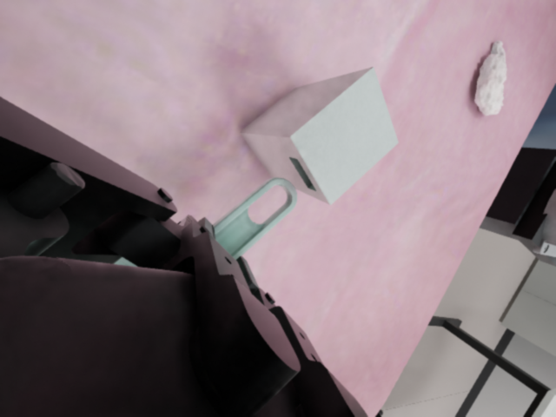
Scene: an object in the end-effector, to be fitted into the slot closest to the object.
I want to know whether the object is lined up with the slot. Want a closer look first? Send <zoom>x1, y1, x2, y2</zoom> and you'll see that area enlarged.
<zoom>170, 110, 320, 260</zoom>
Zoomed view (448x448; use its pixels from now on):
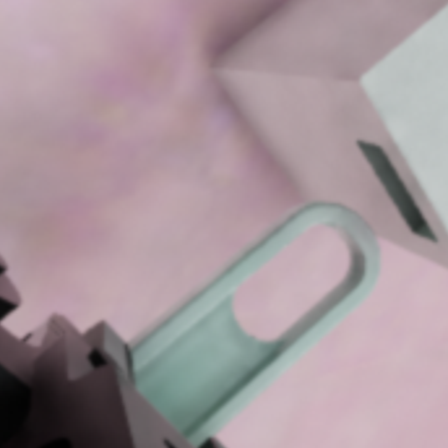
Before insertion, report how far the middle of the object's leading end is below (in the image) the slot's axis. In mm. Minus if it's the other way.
0.1
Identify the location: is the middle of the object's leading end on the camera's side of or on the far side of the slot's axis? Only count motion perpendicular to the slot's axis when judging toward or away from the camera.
far side
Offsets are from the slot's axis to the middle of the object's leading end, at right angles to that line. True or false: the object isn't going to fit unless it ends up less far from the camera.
True
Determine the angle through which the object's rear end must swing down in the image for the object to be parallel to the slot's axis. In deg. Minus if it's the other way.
0.4
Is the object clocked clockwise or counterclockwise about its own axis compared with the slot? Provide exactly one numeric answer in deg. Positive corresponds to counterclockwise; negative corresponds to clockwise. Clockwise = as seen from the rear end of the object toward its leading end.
12.2
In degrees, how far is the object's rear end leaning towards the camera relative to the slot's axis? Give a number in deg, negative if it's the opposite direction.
-1.0
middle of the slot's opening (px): (397, 192)
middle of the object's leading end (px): (362, 223)
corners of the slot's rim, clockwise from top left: (354, 139), (380, 145), (440, 244), (412, 232)
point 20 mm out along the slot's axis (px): (313, 266)
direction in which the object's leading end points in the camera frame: [0.75, -0.65, 0.12]
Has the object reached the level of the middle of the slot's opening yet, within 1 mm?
no
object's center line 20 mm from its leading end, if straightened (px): (281, 295)
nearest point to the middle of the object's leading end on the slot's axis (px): (369, 217)
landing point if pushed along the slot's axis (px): (389, 200)
